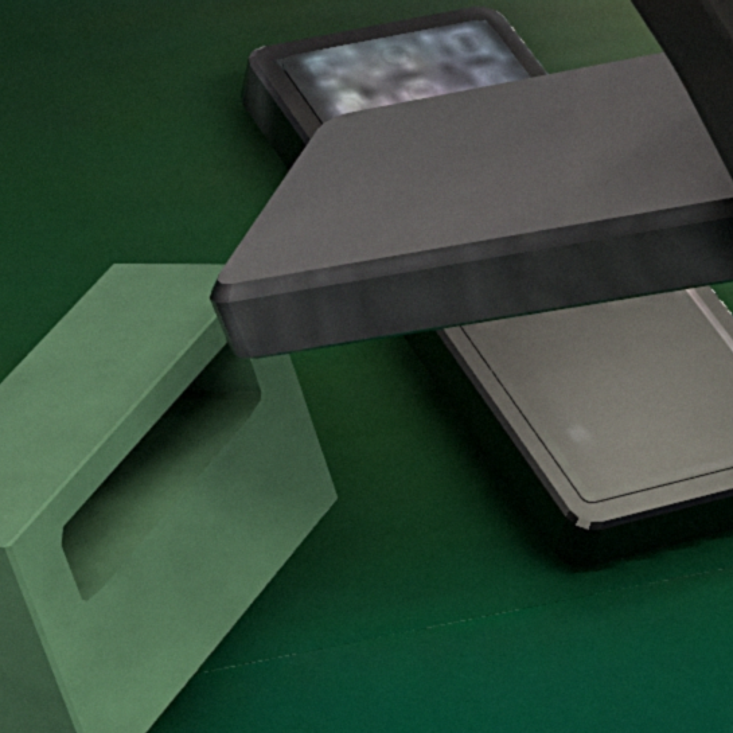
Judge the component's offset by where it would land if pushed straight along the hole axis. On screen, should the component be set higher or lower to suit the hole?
lower
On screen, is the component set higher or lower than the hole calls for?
higher
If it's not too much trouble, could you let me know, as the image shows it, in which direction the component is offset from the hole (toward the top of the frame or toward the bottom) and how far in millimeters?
Toward the top of the frame, 33 mm
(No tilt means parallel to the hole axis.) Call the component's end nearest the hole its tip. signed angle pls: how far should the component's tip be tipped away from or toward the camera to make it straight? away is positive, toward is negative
+6°
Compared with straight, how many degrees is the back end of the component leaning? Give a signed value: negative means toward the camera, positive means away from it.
+6°
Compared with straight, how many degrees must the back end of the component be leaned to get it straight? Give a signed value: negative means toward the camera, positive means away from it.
-6°
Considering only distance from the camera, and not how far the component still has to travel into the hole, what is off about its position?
It is too close to the camera
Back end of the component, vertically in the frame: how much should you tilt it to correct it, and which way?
9°, down
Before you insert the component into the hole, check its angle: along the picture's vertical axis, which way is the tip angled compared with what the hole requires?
Down
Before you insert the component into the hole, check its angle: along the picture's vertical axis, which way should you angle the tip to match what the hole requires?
Up
